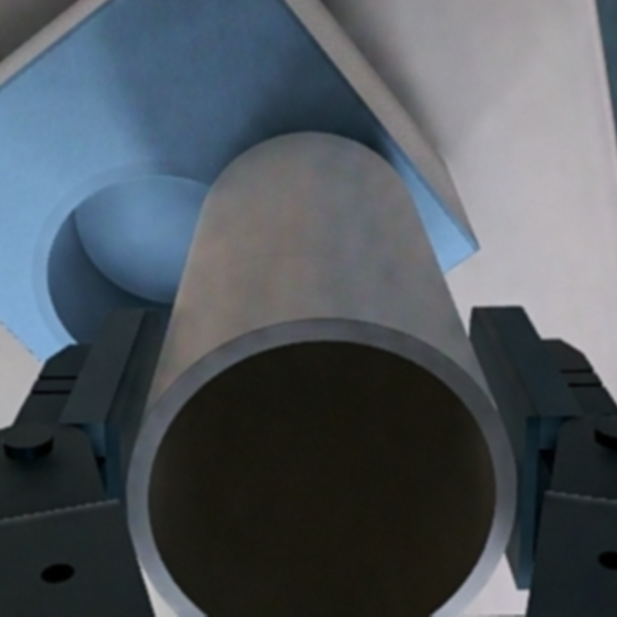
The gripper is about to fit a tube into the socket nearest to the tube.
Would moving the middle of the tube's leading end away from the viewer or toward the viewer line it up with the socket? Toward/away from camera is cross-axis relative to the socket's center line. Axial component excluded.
Away
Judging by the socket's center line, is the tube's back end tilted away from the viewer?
No
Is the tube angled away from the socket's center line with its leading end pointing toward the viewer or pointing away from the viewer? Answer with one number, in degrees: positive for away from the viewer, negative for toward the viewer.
6.8
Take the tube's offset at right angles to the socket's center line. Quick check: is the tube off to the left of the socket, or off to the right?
It's off to the right.
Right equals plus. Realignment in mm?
-29 mm
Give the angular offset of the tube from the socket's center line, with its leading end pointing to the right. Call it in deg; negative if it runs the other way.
1.3
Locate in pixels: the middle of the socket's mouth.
(161, 280)
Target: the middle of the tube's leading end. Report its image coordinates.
(309, 241)
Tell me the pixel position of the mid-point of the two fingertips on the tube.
(317, 384)
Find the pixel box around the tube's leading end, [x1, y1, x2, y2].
[196, 132, 420, 345]
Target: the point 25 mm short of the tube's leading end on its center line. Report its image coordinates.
(311, 284)
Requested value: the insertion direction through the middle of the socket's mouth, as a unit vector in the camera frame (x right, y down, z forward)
[-0.06, -0.36, 0.93]
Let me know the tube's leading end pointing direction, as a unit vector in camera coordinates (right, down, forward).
[-0.05, -0.25, 0.97]
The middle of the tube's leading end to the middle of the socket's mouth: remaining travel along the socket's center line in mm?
5 mm
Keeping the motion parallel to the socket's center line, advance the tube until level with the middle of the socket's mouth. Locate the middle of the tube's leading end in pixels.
(308, 231)
